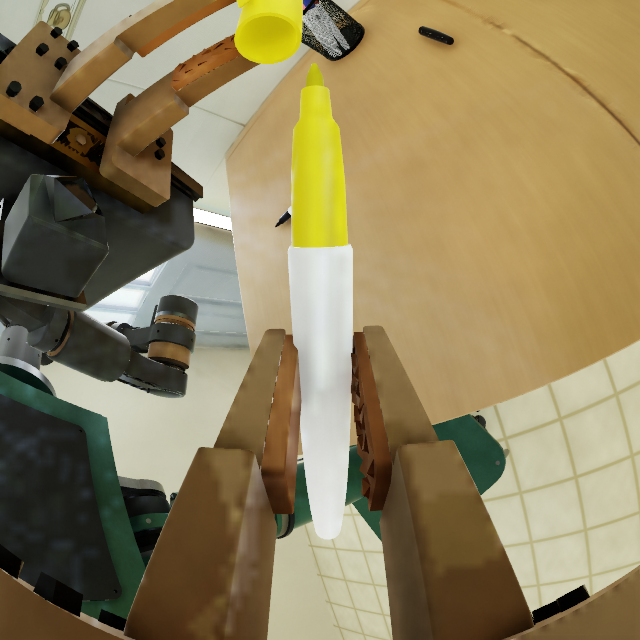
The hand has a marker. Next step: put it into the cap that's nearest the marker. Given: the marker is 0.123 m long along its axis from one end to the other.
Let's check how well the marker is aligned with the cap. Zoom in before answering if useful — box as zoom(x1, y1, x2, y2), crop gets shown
zoom(220, 0, 460, 240)
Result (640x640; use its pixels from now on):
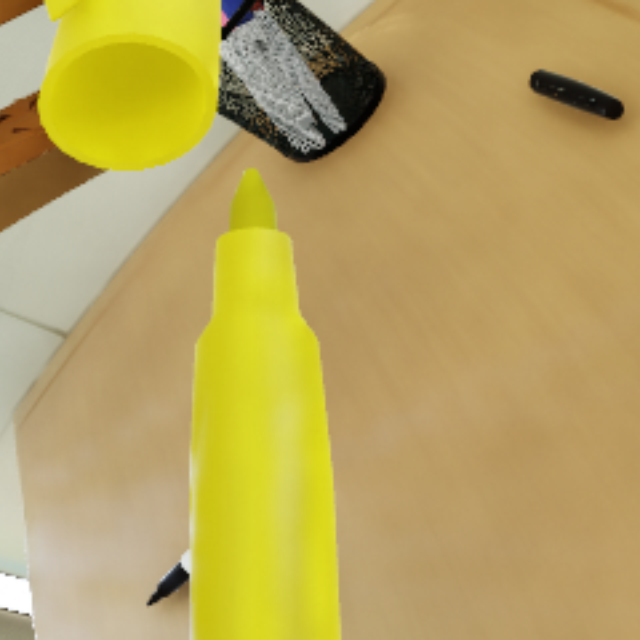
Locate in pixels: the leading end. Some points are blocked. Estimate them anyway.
[251, 171]
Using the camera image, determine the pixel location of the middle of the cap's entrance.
[127, 104]
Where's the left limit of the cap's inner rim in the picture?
[48, 108]
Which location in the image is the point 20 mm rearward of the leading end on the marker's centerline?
[259, 425]
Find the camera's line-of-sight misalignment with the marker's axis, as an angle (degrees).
62
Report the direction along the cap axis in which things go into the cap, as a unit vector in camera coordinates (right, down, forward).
[-0.04, -0.98, 0.17]
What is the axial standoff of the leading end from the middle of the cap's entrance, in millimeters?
6.5
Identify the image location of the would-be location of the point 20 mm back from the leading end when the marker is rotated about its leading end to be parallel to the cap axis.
[260, 356]
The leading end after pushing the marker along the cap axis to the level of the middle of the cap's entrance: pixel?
[249, 129]
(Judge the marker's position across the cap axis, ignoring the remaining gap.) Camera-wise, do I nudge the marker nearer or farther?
nearer
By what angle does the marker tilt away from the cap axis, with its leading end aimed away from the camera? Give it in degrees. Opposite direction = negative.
-29
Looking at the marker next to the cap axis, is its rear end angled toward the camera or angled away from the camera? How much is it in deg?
29° away
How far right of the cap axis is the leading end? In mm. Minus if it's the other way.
9.1
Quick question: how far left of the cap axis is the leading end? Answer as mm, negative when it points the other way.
-9.1
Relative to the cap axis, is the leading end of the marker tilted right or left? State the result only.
left
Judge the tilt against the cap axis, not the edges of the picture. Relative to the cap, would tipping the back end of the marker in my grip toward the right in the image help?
No
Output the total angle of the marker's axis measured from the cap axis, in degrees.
29
